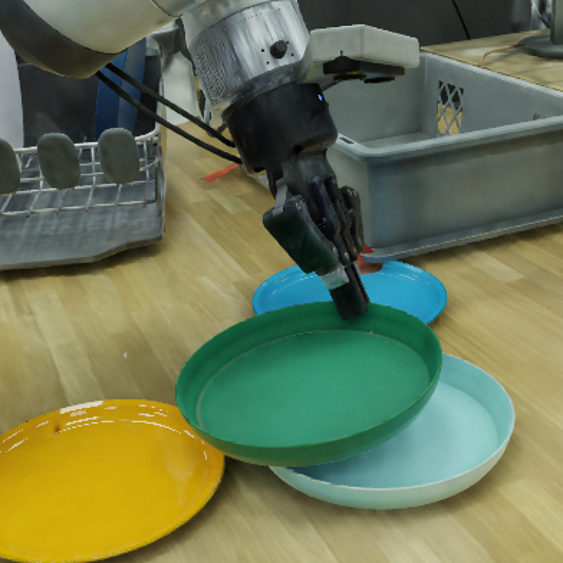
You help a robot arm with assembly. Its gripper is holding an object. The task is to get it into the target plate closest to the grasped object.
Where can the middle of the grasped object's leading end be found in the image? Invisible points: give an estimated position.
[311, 392]
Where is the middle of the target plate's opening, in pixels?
[378, 407]
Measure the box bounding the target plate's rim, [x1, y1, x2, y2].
[249, 344, 511, 487]
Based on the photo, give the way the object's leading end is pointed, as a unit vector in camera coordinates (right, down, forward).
[0.16, 0.85, 0.51]
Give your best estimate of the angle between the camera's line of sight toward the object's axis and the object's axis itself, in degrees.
57.3 degrees
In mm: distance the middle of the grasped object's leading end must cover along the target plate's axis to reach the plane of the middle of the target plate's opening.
11.0 mm
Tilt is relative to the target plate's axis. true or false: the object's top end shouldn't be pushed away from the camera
false
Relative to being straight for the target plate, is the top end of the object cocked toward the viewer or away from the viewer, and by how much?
Toward the viewer, 1.6°
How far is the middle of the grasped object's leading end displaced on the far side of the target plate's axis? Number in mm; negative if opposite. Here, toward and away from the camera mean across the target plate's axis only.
4.4
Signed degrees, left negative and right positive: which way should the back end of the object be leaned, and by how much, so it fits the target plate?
+6.2°
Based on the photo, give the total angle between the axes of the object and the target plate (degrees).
6.4 degrees
